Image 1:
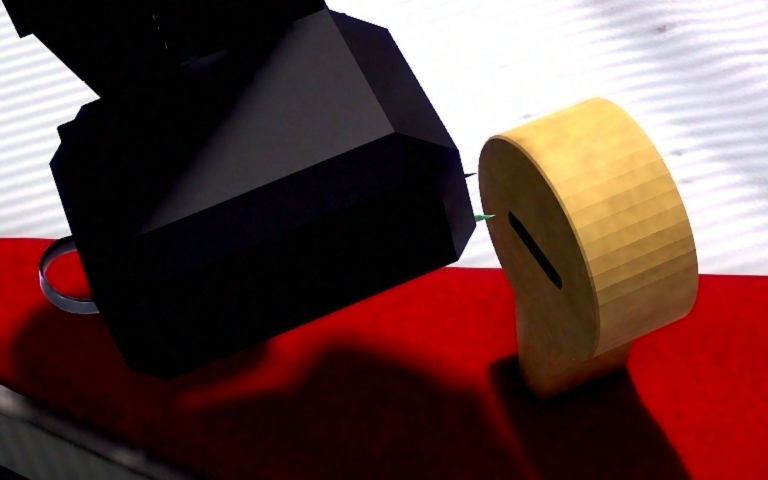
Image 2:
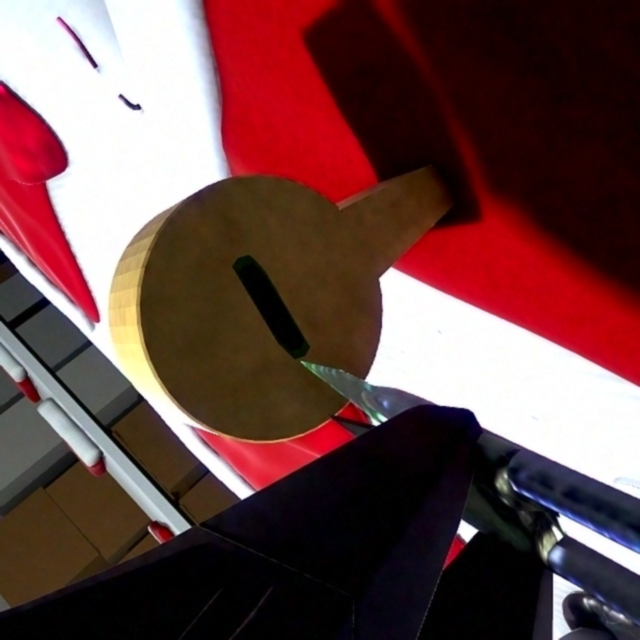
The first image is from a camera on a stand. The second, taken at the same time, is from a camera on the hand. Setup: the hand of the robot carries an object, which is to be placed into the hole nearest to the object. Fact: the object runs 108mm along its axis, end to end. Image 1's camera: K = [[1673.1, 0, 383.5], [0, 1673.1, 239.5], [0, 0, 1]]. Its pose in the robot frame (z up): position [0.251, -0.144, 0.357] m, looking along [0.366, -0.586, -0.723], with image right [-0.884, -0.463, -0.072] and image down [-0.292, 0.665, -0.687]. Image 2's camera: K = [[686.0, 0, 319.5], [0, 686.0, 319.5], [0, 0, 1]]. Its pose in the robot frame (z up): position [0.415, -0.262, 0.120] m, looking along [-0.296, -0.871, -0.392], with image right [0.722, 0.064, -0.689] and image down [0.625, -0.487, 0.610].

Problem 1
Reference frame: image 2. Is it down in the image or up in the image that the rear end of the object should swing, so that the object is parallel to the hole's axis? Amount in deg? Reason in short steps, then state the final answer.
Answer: Leading end at (313, 387)
50 mm back along its center line: (454, 466)
If it were straight, that would be at (469, 408)
The difference has a component of 58.4 px down in the image
At about 6.71 px/mm, that's 58.4 / 6.71 = 8.7 mm
Its rear end leans asin(8.7 / 50) = 10° that way, so its leading end points up in the image
=> Up, 10°
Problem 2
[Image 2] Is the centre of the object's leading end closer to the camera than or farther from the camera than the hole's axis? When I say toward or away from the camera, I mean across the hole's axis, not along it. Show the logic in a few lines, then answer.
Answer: Image 2: leading end at (313, 387), hole at (272, 308)
Image 1: leading end at (488, 193), hole at (534, 249)
Let g be the gap along the axis, d the offset away from image 2's camera, and s the offset downward in image 2
s ≈ 16.6 mm
In image 2 it looks 7.2 mm out along the axis: 0.42 g + 0.9 d - 0.12 s = 7.2
In image 1 it looks 4.9 mm out along the axis: 0.94 g + 0.33 d - 0.01 s = 4.9
Solving: g = 2.2 mm, d = 9.2 mm
=> Farther
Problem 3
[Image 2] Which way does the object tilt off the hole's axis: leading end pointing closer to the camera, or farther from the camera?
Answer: Farther
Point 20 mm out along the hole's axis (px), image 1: (459, 281)
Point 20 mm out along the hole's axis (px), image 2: (317, 304)
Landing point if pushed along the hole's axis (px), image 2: (309, 386)
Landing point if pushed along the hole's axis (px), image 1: (495, 190)
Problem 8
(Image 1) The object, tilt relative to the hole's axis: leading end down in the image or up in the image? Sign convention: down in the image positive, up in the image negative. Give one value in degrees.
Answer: 10
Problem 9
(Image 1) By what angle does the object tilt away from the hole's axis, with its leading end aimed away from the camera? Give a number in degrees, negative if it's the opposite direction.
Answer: 2
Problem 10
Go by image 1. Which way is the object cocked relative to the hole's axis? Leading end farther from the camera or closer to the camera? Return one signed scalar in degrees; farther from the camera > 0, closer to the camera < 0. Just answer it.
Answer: 2
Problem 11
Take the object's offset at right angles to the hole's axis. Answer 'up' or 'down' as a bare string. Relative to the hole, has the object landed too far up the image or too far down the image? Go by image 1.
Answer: up
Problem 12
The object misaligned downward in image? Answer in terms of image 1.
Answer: No
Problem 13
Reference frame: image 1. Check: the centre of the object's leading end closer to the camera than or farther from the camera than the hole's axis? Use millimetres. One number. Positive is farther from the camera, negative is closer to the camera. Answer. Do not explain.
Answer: 9.5
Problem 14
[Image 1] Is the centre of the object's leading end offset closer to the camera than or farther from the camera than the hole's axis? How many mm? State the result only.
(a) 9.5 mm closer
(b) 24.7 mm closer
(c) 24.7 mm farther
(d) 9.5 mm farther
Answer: d
